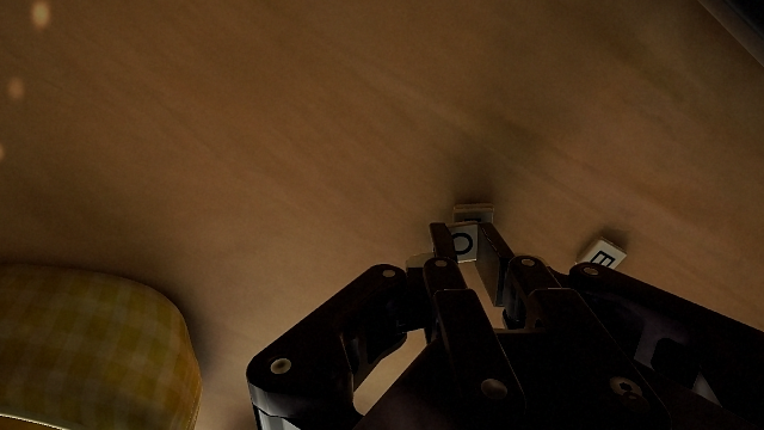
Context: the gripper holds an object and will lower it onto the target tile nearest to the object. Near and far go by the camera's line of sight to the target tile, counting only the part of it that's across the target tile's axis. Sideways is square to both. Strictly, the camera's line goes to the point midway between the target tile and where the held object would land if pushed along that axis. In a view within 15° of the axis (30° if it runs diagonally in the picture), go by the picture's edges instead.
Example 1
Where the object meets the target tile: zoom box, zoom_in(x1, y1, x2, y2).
zoom_in(370, 140, 510, 280)
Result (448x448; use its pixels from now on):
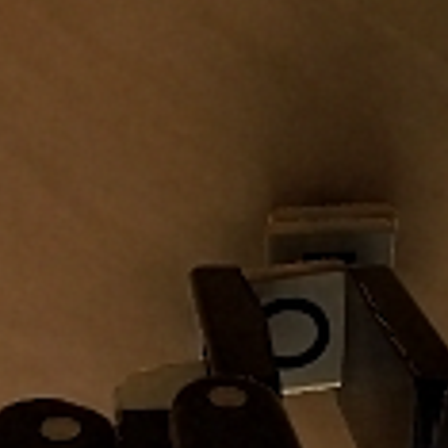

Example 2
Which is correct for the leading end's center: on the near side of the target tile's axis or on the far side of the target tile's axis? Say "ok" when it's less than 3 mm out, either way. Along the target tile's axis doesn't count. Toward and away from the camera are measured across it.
ok

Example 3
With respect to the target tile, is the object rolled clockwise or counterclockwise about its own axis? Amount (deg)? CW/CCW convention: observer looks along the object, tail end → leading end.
Counterclockwise, 6°

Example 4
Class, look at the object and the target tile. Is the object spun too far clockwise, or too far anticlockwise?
anticlockwise

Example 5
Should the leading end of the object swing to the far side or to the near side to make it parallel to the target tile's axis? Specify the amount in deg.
Near side, 9°

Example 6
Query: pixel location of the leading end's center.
(283, 324)

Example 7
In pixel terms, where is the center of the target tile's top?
(329, 286)

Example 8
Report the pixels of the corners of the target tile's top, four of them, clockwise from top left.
(268, 231), (397, 225), (387, 339), (263, 344)

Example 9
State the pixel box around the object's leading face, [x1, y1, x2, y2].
[212, 255, 352, 392]

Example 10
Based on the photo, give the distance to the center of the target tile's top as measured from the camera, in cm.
17.8 cm

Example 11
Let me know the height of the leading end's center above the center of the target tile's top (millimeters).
4.3 mm

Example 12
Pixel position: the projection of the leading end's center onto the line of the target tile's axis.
(336, 299)

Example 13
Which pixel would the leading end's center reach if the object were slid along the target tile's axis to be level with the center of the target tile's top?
(277, 310)
